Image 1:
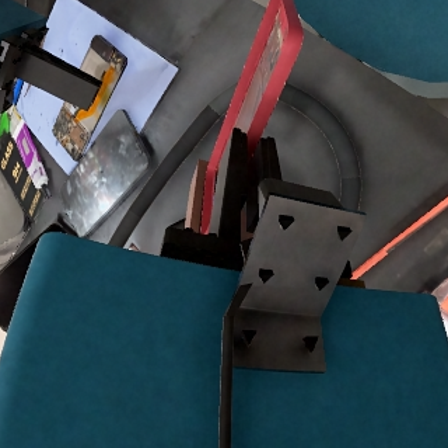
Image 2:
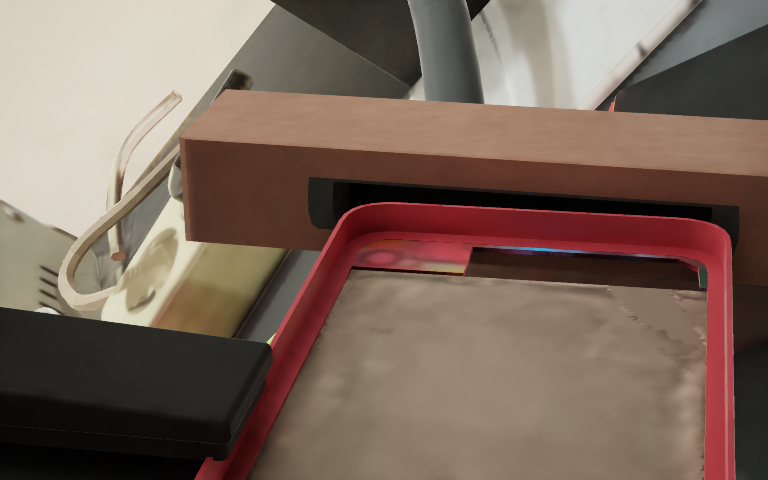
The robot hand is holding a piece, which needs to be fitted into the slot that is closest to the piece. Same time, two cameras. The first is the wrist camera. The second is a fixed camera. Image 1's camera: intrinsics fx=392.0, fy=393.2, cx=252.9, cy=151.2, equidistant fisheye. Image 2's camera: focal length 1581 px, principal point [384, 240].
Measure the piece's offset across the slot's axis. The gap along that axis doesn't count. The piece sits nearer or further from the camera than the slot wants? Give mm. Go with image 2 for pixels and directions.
Nearer, 3.9 mm.

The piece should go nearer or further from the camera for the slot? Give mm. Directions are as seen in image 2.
Further, 3.9 mm.

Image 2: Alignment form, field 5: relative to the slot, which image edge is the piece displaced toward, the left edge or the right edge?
Right edge

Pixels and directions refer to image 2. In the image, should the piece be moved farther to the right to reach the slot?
No
